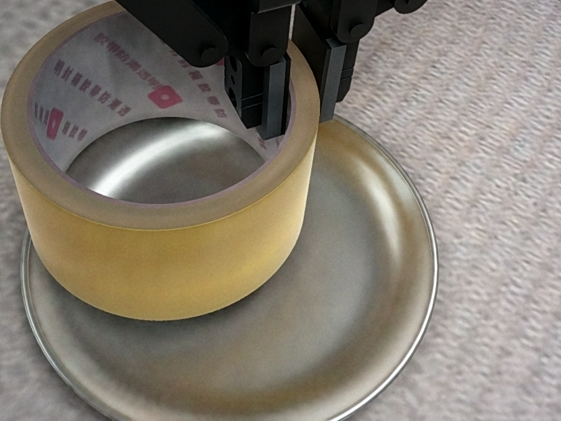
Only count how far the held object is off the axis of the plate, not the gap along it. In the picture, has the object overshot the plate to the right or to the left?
It has overshot to the left.
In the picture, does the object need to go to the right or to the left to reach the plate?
It needs to go to the right.
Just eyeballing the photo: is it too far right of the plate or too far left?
It's too far left.
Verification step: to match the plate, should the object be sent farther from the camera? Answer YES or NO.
NO
